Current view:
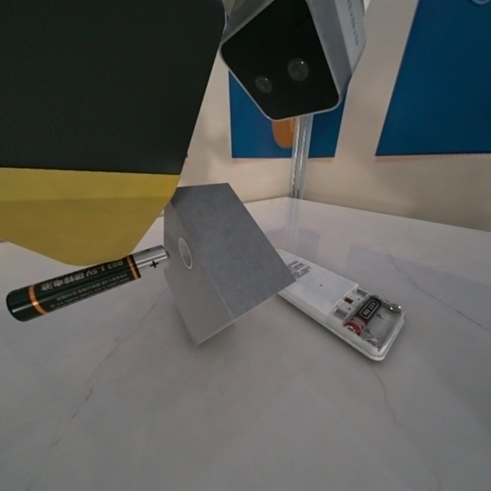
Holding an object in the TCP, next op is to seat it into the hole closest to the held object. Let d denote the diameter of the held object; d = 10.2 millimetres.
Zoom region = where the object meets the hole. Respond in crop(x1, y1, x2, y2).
crop(40, 190, 210, 360)
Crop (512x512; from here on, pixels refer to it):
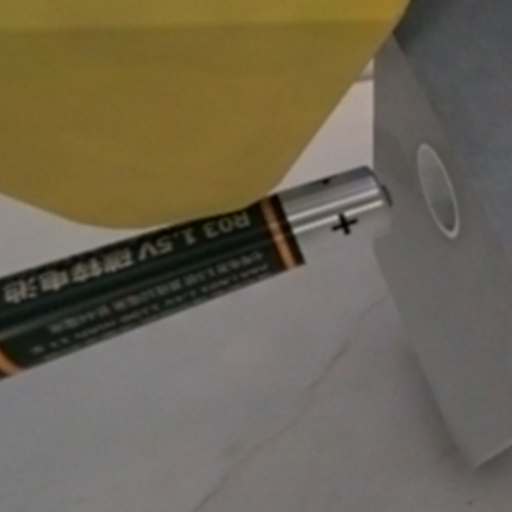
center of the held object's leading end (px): (389, 195)
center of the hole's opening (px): (437, 191)
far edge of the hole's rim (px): (426, 194)
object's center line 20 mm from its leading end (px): (224, 251)
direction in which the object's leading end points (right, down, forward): [0.78, -0.32, 0.53]
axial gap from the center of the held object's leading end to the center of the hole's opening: 5.8 mm
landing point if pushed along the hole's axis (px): (428, 183)

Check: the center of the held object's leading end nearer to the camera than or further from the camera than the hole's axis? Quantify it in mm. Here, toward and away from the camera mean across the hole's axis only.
3.0 mm further

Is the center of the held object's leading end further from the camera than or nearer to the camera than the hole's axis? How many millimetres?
3.0 mm further

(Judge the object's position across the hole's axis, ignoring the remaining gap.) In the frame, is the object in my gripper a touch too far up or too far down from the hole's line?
up

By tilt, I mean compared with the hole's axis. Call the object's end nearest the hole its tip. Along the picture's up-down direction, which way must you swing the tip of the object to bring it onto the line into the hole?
Downward
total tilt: 3 degrees
